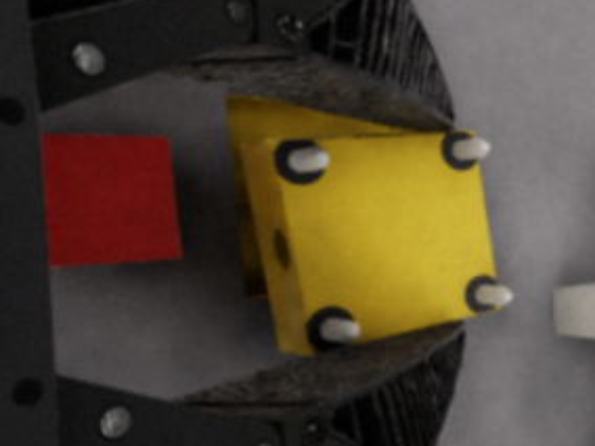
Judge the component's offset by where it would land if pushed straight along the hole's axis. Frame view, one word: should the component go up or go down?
up
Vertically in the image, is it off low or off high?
Low
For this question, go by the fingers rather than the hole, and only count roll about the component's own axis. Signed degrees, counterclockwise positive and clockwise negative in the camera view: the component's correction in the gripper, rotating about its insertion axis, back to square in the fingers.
-7.1°
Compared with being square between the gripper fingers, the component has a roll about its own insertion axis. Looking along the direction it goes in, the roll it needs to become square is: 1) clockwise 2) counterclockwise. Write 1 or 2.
1
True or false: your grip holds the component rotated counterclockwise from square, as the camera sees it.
True
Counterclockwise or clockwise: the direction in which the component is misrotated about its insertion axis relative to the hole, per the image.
counterclockwise
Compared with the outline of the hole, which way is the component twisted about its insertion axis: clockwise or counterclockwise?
It's twisted counterclockwise.
